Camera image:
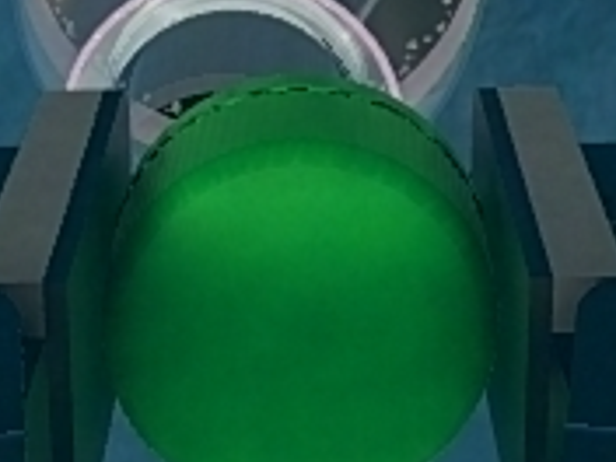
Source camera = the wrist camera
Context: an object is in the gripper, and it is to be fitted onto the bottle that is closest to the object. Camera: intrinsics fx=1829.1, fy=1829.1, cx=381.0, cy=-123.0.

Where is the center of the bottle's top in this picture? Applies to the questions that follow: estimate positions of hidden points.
[225, 208]
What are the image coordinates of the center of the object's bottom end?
[300, 250]
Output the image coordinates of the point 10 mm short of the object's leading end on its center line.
[300, 300]
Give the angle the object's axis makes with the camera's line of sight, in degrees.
22
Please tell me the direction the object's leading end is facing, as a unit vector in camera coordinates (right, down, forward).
[-0.05, -0.19, 0.98]
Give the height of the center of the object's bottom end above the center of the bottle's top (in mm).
8.5
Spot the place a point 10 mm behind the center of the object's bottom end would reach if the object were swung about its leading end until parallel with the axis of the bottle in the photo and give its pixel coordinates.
[299, 307]
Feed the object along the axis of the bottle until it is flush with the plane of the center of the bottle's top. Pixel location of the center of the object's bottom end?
[300, 207]
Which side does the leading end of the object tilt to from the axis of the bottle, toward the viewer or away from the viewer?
away
